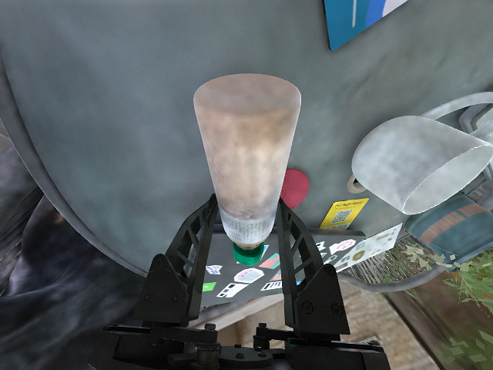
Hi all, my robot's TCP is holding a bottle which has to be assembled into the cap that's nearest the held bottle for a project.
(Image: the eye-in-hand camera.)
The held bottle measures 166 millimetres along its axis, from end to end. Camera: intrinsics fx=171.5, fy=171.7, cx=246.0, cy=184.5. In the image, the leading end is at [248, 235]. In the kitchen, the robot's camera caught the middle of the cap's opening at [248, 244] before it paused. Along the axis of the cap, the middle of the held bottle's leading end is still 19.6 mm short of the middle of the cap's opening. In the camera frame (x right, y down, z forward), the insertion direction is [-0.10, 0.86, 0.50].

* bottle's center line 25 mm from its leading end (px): [247, 226]
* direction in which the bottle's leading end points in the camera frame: [0.01, 0.65, 0.76]
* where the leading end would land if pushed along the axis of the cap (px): [246, 246]

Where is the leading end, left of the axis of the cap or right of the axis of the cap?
left

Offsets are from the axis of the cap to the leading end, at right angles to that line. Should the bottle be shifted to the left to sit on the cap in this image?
No

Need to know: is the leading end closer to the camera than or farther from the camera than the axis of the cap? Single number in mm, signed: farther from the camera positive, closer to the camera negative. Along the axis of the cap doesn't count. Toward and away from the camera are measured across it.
-4.9

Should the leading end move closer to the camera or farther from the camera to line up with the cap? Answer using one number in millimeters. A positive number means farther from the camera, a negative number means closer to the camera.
+4.9

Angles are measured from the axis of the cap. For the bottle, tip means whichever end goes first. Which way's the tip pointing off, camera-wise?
Away from the camera.

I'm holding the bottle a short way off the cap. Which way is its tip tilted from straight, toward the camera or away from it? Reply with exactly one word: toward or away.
away

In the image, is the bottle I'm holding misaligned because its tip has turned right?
Yes

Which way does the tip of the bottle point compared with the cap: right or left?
Right
